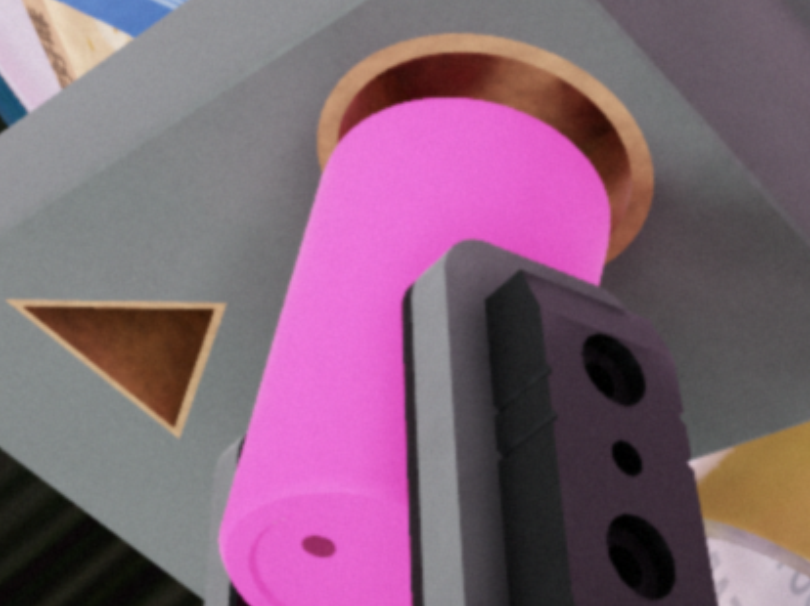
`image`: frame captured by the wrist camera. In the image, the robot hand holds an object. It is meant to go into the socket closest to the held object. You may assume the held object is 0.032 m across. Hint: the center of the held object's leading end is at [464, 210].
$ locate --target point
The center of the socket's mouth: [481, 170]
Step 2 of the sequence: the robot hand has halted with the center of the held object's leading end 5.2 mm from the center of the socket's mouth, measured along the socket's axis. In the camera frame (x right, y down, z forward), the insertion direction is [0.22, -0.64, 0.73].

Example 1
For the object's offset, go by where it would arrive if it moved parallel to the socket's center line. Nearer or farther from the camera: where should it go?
nearer

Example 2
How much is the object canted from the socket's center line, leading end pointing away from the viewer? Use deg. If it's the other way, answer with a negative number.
+1

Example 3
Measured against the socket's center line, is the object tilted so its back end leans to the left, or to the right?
right

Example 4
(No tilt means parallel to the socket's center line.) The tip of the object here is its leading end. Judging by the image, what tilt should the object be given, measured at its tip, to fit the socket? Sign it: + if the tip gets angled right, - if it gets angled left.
2°

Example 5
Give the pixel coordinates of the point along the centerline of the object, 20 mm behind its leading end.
[432, 347]

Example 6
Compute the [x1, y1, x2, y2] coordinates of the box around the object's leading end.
[323, 96, 610, 311]

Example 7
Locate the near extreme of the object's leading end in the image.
[495, 102]

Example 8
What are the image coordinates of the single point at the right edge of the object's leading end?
[606, 247]

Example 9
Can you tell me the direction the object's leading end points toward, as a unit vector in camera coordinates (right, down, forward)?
[0.18, -0.64, 0.75]

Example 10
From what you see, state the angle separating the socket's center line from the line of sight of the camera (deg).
44

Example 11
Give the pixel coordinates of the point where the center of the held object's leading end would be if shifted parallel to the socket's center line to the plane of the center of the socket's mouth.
[473, 178]
